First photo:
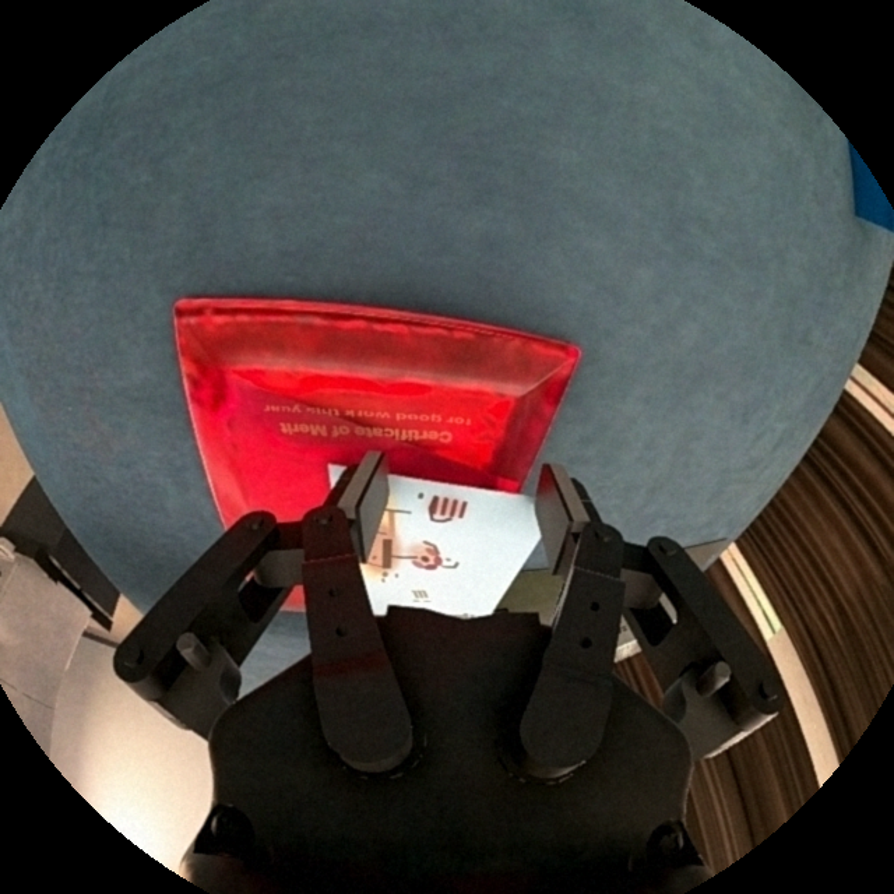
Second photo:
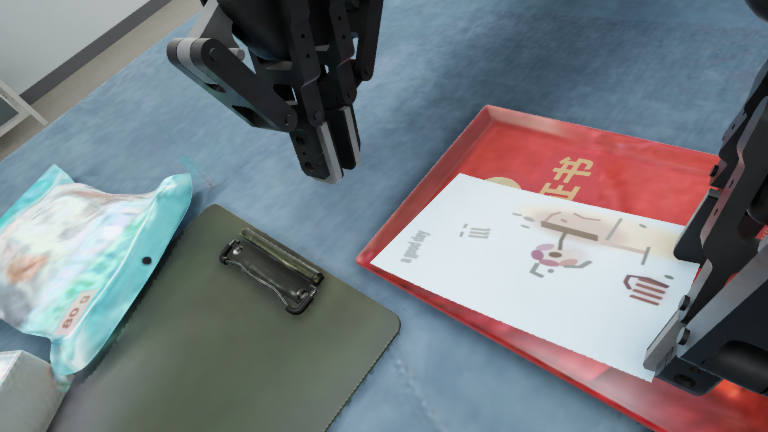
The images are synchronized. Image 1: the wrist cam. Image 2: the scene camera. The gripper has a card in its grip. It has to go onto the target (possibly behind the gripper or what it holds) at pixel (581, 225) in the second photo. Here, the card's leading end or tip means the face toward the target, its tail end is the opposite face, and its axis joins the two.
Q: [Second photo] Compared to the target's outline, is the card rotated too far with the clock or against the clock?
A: against

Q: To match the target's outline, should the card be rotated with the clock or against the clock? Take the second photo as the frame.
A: with

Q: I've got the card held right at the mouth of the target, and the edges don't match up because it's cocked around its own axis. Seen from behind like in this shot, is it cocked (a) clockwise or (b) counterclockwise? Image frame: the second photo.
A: b

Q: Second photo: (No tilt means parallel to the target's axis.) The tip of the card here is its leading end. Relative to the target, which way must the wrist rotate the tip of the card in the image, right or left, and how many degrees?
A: Right, 2 degrees

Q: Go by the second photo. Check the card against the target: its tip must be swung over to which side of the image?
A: Right

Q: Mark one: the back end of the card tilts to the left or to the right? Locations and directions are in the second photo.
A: right

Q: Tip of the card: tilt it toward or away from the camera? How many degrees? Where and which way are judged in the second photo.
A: Away, 12°

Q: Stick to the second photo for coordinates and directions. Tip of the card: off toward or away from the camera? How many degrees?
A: Toward, 12°

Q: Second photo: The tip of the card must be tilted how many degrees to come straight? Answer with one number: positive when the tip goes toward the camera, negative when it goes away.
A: -12°

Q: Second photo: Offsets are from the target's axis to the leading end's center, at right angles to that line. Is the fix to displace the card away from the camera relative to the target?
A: Yes

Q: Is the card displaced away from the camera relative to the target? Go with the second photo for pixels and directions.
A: No

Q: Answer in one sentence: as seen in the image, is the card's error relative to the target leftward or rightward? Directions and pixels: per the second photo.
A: Its error is leftward.
